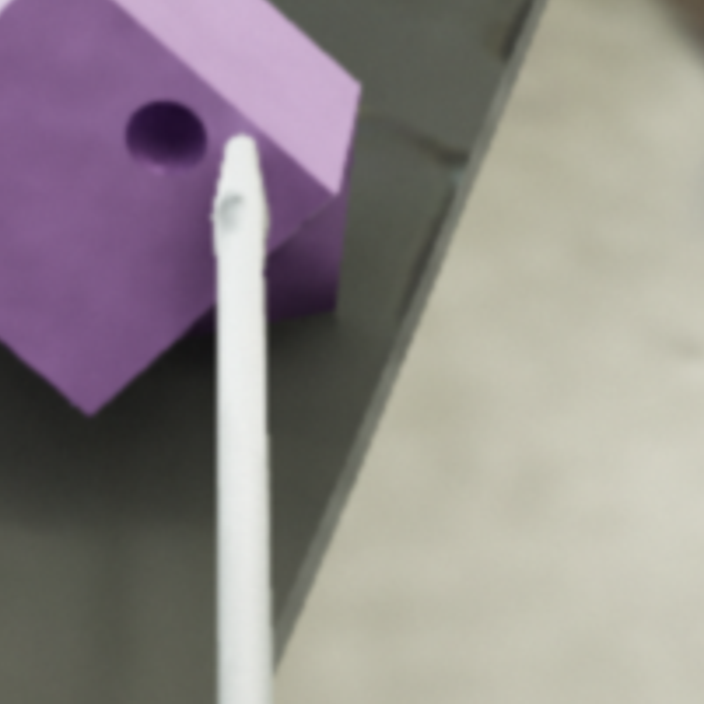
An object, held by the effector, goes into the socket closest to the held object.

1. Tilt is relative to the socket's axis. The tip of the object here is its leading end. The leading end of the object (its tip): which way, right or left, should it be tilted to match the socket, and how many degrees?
Right, 11°

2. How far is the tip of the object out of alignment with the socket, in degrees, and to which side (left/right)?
11 degrees, left

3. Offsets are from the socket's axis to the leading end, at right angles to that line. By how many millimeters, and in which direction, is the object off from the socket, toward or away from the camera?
2.3 mm toward the camera

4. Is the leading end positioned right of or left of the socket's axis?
Right

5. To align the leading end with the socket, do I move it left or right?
Left

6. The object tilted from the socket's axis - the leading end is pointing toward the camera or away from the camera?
Toward

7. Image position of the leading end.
(240, 146)

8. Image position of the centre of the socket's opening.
(166, 138)

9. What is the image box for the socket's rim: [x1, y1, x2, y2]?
[125, 100, 207, 175]

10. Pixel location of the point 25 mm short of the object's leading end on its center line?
(243, 307)

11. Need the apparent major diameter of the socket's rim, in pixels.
84

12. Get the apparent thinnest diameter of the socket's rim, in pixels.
73

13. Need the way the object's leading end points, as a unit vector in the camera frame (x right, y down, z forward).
[0.02, -0.61, 0.79]

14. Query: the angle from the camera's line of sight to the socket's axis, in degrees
27

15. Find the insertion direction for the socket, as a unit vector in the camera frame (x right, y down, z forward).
[0.15, -0.43, 0.89]

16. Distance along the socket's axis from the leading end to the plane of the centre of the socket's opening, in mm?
1.2 mm

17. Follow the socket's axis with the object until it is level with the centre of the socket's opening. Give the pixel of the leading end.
(242, 141)

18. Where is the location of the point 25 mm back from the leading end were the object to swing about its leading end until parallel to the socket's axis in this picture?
(208, 260)

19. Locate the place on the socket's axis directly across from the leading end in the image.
(164, 143)
